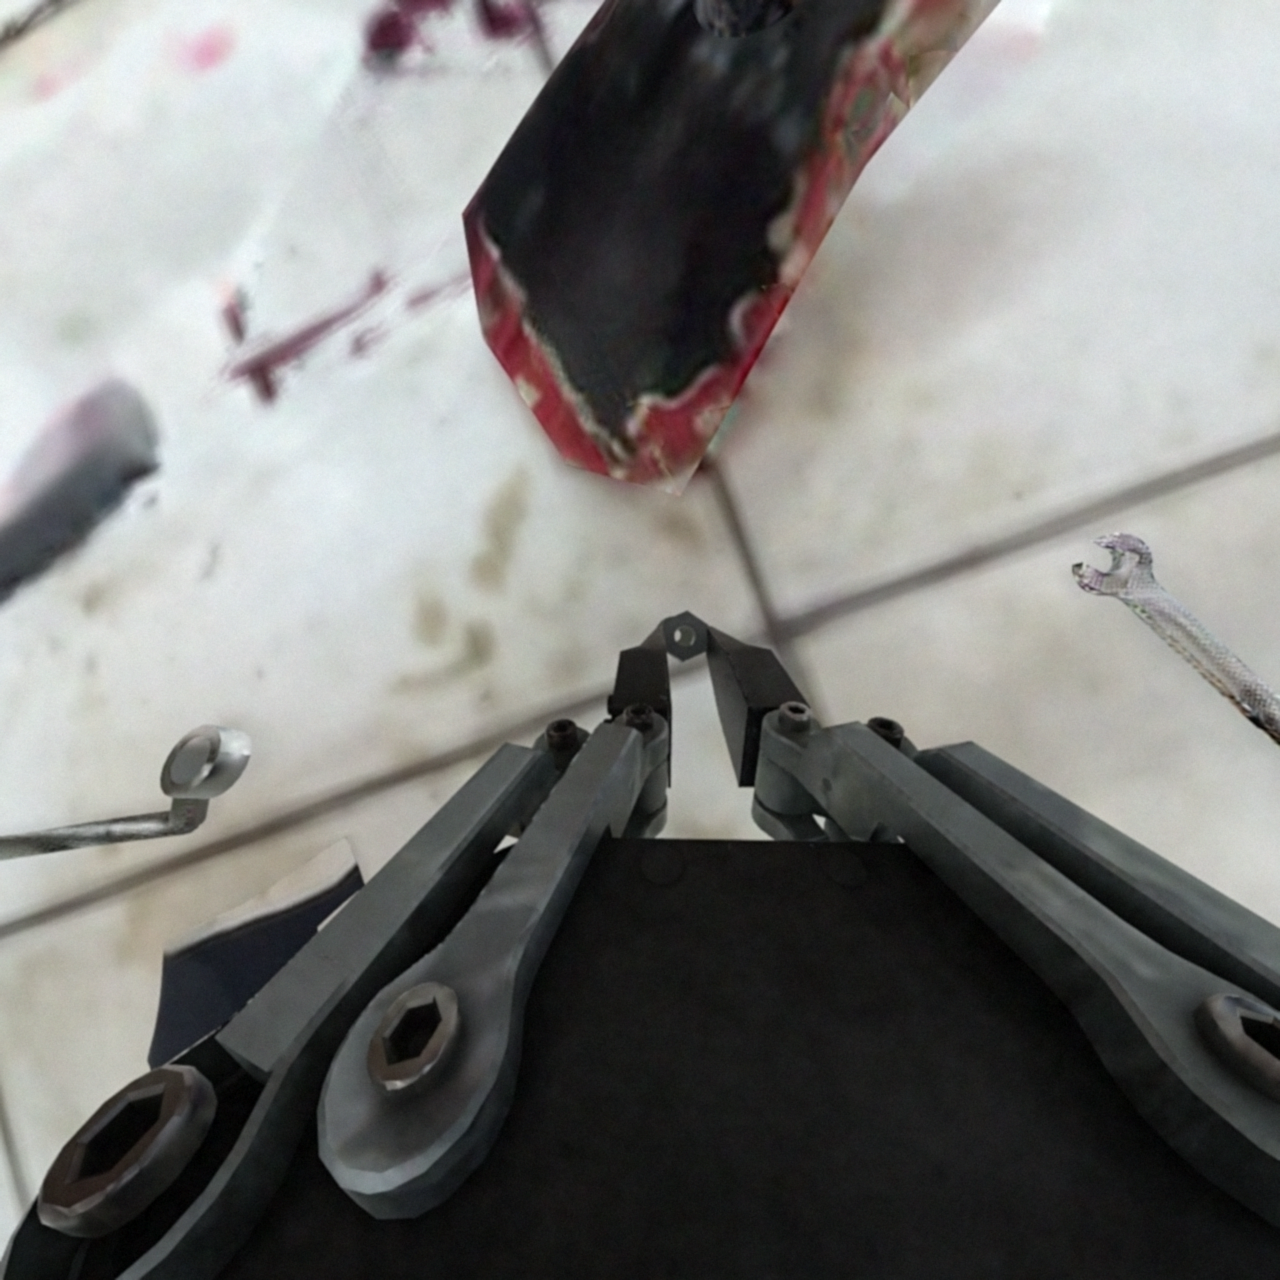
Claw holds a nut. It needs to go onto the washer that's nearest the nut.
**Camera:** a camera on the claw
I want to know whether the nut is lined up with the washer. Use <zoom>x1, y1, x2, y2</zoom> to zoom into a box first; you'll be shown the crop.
<zoom>620, 580, 730, 690</zoom>
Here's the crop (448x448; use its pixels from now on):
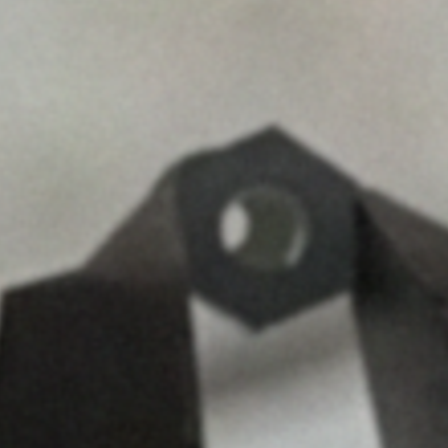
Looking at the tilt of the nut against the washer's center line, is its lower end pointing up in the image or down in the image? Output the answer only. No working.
down
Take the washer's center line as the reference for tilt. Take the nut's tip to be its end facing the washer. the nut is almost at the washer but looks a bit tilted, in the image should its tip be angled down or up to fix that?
its tip should be angled up.
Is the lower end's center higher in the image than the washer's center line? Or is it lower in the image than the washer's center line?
lower
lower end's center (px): [257, 238]
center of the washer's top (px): [219, 224]
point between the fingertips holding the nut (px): [257, 216]
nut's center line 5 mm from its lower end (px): [263, 231]
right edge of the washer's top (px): [298, 224]
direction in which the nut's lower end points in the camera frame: [0.03, 0.12, 0.99]
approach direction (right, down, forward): [0.10, 0.02, 0.99]
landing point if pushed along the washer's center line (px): [254, 245]
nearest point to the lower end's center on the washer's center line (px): [216, 213]
